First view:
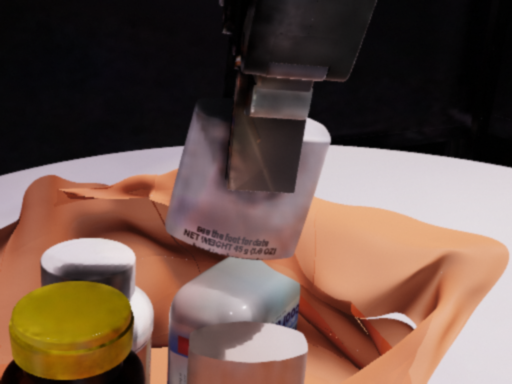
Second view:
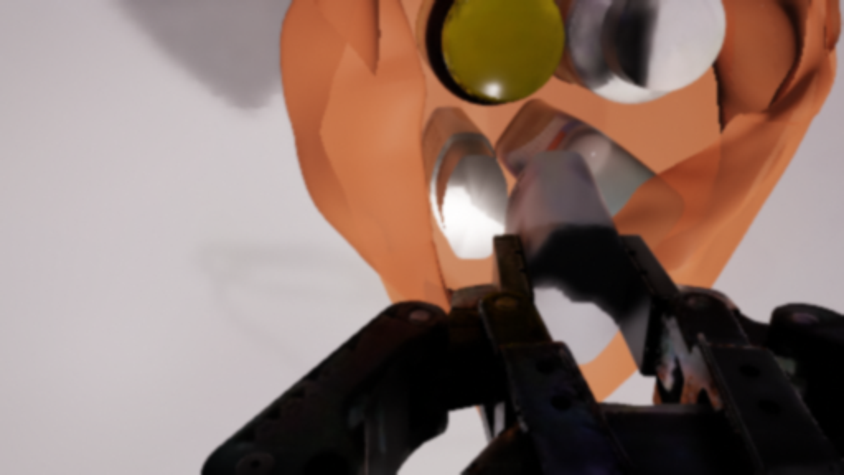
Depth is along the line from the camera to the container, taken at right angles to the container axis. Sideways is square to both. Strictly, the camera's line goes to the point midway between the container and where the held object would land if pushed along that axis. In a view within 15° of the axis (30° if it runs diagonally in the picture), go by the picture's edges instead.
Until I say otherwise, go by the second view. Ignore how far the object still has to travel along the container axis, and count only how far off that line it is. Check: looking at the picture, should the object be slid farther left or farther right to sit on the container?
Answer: Farther left
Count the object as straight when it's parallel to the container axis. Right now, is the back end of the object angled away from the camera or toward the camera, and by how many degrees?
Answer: Away from the camera, 5 degrees
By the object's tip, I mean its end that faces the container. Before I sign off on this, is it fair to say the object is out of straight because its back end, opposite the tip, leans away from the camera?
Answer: Yes
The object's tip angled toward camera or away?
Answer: toward
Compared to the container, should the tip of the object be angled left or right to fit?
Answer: Left.
